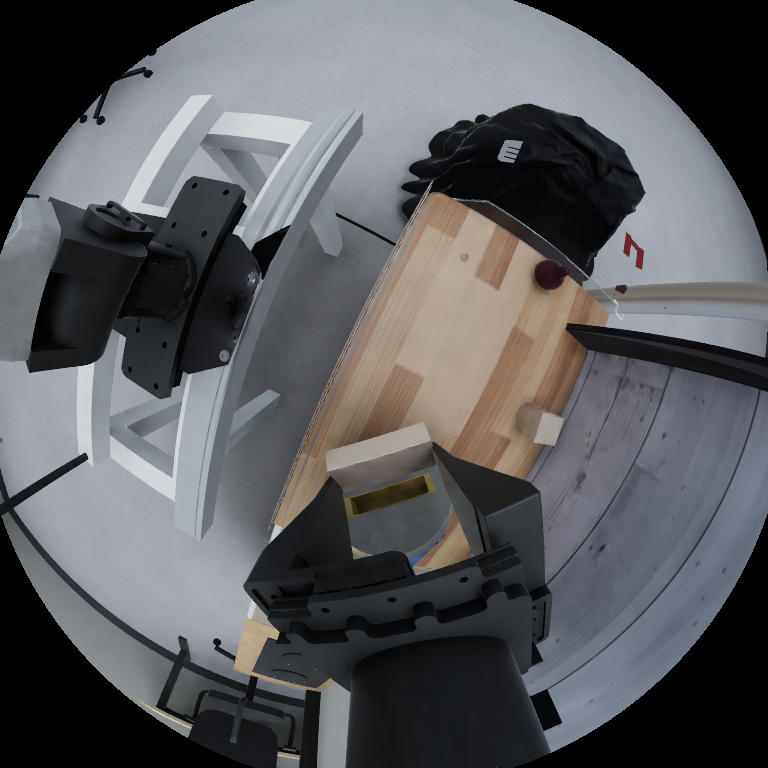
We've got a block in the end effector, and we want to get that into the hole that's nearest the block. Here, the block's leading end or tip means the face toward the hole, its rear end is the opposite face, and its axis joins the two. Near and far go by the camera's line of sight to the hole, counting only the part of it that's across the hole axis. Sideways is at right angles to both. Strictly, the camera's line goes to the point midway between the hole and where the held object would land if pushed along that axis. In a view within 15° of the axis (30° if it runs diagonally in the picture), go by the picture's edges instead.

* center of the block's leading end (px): (387, 471)
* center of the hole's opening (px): (388, 496)
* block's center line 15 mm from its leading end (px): (381, 459)
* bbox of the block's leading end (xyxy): [341, 447, 436, 493]
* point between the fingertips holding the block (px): (386, 467)
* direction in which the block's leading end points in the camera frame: [0.23, 0.71, 0.67]
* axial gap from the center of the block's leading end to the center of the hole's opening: 44 mm
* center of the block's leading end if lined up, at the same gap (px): (374, 472)
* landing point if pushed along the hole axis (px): (400, 494)
